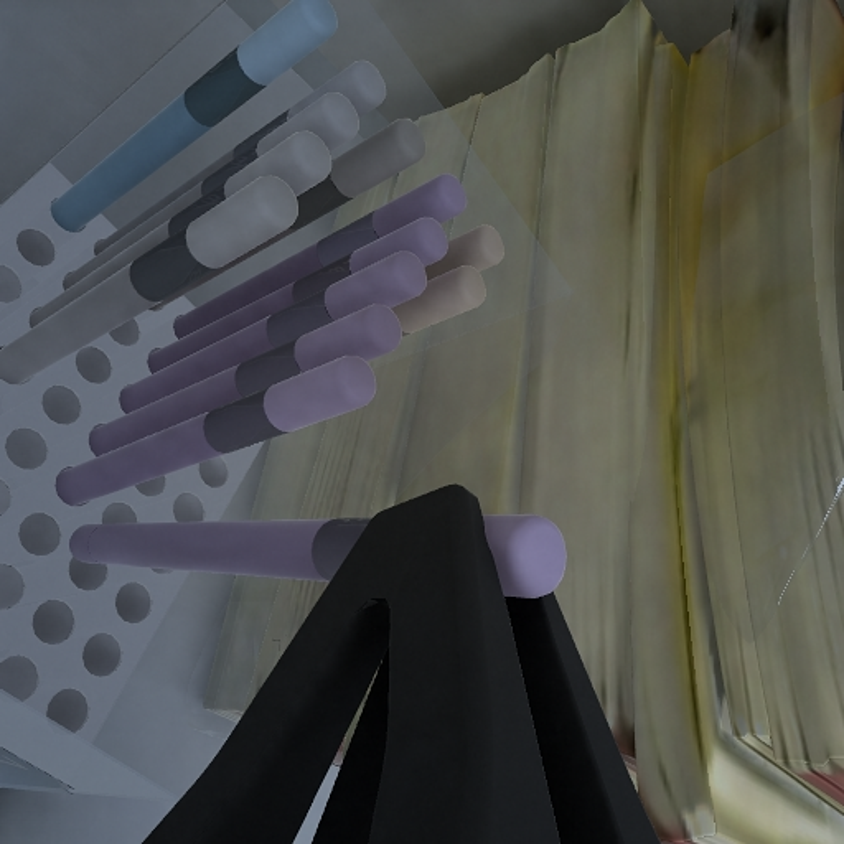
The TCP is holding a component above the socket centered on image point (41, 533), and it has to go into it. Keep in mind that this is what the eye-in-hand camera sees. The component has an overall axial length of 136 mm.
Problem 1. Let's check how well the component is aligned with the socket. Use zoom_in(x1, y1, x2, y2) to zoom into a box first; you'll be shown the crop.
zoom_in(0, 430, 220, 650)
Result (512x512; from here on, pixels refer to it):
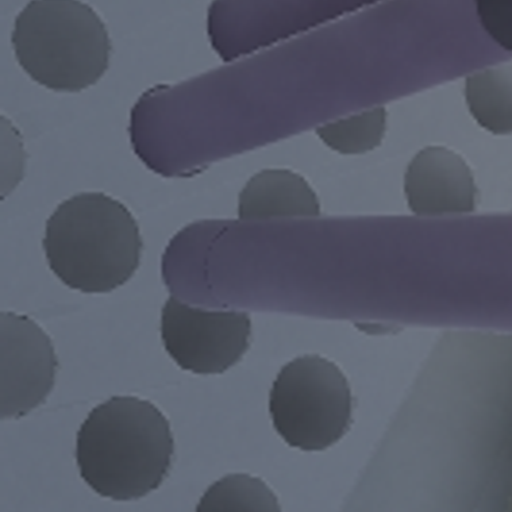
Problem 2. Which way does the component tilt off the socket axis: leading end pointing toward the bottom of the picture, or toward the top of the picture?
up
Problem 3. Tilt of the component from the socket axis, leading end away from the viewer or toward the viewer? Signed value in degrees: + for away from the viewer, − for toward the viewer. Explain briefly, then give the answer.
If it were straight, the component would be seen about 28° from end-on
It's seen about 19° from end-on
Its rear end leans 28 - 19 = 9° toward the viewer, so its leading end points away from the viewer
=> 9
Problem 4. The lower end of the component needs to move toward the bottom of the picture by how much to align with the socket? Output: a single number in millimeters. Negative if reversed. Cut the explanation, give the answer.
-4.9
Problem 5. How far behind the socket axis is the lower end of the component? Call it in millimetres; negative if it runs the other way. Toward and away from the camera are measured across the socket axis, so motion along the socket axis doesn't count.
7.6
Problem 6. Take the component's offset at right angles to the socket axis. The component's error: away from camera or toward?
Away from the camera.
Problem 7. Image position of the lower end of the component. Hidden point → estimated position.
[201, 264]
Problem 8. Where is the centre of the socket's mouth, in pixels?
[95, 242]
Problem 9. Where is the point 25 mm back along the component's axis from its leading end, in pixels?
[303, 267]
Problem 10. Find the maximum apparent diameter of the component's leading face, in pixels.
92
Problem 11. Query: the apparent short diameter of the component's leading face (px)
86
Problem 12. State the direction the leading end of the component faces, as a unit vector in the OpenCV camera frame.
[-0.65, 0.10, 0.75]
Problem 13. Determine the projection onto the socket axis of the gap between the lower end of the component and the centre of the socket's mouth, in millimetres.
3.3
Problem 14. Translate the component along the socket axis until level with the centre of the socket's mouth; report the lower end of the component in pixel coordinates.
[184, 269]
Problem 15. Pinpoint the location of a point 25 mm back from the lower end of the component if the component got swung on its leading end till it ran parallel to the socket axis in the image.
[341, 224]
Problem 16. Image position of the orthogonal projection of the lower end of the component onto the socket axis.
[112, 236]
